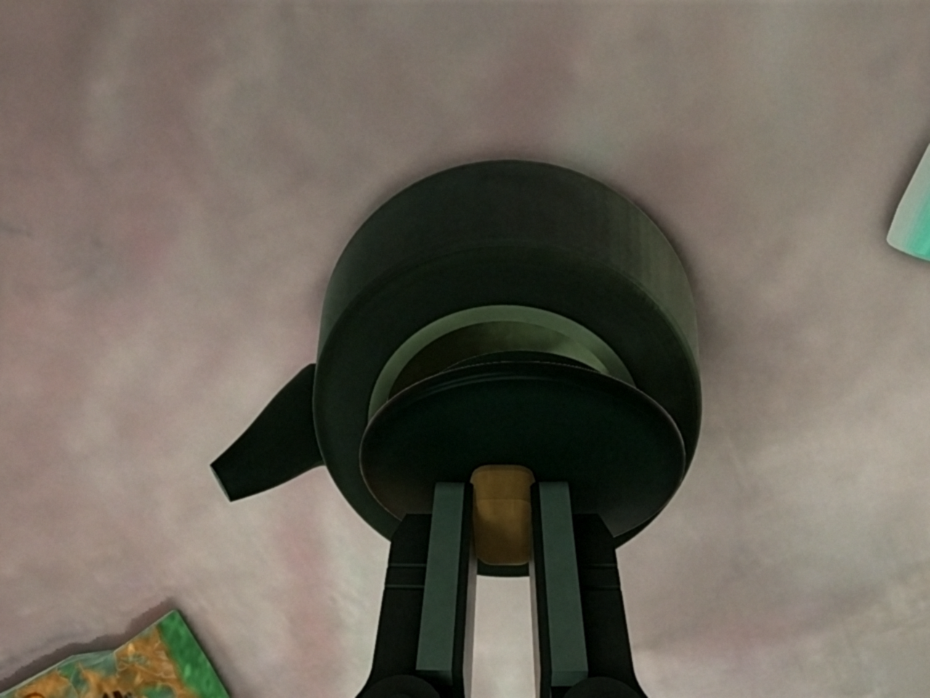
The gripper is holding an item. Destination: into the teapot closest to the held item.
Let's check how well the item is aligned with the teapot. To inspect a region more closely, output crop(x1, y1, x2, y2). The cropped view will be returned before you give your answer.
crop(150, 138, 710, 698)
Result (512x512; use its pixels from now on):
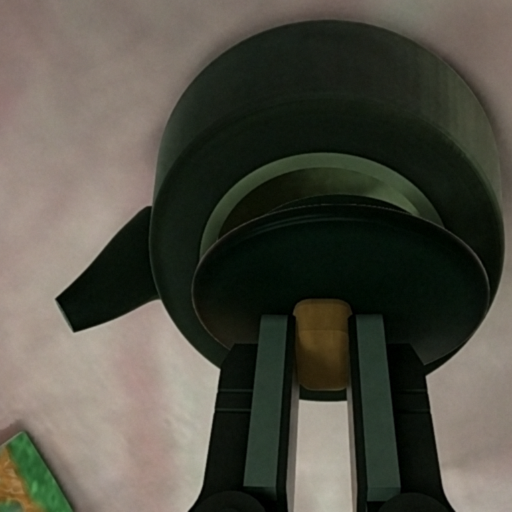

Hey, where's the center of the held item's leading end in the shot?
[338, 257]

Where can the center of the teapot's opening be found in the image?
[324, 270]

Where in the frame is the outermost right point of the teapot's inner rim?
[436, 271]

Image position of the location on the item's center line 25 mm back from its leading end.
[339, 361]

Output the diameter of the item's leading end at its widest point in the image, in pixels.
195 px

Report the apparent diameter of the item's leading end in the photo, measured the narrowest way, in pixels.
116 px

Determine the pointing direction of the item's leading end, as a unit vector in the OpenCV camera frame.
[0.04, -0.75, 0.66]

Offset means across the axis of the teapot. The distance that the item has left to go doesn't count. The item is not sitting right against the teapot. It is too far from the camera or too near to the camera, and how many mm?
Too near to the camera, by 10.0 mm.

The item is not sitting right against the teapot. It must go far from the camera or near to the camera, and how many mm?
Far from the camera, by 10.0 mm.

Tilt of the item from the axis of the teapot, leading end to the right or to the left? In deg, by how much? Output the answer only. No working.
0°

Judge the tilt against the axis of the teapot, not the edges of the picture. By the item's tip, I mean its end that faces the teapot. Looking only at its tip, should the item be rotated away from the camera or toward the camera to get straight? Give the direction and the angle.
Away from the camera, 24°

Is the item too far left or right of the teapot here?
right

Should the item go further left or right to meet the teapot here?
left
